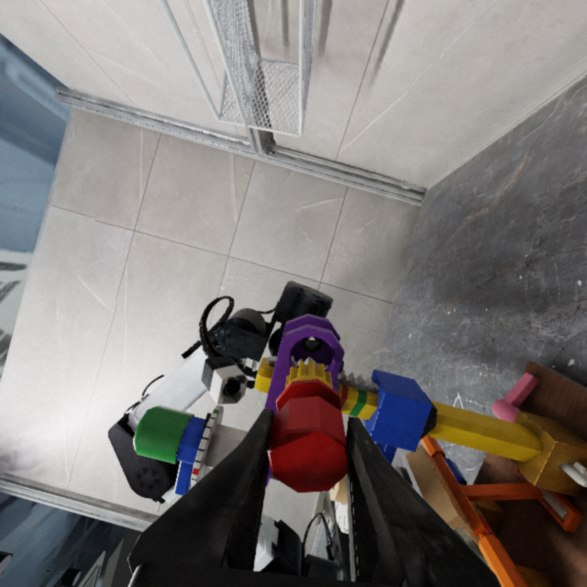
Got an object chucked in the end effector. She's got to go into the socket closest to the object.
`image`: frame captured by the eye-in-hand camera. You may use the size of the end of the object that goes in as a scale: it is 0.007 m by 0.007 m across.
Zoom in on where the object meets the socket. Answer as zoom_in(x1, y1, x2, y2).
zoom_in(270, 310, 370, 410)
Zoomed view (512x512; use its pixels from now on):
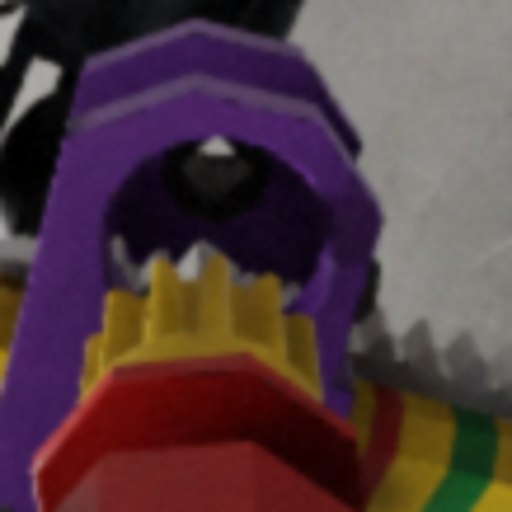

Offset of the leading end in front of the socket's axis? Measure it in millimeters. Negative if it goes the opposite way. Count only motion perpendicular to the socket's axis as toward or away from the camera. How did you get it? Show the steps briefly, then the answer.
Leading end at (203, 260), socket at (215, 171)
Gap along the axis ≈ 22.0 mm
Pushed straight in, it lands at (203, 199)
Its miss has a component of 28.5 px away from the viewer
Scale that way ≈ 6.67 px/mm
Offset = 28.5 / 6.67 = 4.3 mm
Answer: -4.3

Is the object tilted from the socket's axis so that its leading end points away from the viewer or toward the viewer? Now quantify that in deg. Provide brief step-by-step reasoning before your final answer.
If it were straight, the object would be seen about 23° from end-on
It's seen about 29° from end-on
Its rear end leans 29 - 23 = 6° away from the viewer, so its leading end points toward the viewer
Answer: 6 degrees toward

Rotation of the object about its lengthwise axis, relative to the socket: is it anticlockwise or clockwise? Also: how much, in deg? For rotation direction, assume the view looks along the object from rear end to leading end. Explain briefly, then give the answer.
Across its leading end, its midline runs from (187, 248) to (220, 272)
Matched to the socket, that would run from (189, 246) to (218, 274)
So it's rolled about 8° anticlockwise
Answer: 8 degrees anticlockwise

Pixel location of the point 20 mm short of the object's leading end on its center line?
(203, 344)

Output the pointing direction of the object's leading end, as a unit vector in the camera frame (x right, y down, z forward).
[0.05, -0.28, 0.96]

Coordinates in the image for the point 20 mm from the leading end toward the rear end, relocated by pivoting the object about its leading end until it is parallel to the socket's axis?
(203, 328)

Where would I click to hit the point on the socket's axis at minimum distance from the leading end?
(217, 229)
